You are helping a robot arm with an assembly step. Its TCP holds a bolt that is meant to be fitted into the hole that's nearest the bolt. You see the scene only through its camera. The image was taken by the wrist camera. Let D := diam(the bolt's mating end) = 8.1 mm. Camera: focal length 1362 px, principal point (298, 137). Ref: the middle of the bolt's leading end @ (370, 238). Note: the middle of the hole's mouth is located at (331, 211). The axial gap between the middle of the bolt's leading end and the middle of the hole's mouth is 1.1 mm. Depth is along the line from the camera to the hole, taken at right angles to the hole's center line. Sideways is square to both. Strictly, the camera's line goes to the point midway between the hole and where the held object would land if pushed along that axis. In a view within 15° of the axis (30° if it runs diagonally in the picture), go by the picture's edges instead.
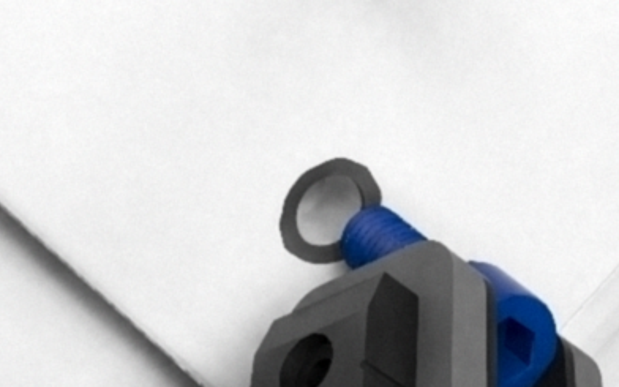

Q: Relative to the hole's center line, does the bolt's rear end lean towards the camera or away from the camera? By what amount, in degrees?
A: towards, 0.3°
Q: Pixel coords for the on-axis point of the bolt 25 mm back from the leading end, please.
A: (485, 337)
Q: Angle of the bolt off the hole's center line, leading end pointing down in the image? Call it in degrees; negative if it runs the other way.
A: -3.1
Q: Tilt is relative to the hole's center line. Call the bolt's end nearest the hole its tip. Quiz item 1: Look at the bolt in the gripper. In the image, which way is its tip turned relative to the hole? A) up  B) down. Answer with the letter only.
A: A
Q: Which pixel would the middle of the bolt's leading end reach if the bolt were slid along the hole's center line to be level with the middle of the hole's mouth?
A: (366, 234)
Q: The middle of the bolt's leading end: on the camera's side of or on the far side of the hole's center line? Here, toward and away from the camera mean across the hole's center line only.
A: far side
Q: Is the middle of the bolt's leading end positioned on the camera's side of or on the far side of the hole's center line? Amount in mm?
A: far side, 5.9 mm
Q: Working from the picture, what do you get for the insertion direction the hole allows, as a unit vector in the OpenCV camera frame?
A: [-0.45, -0.29, 0.85]
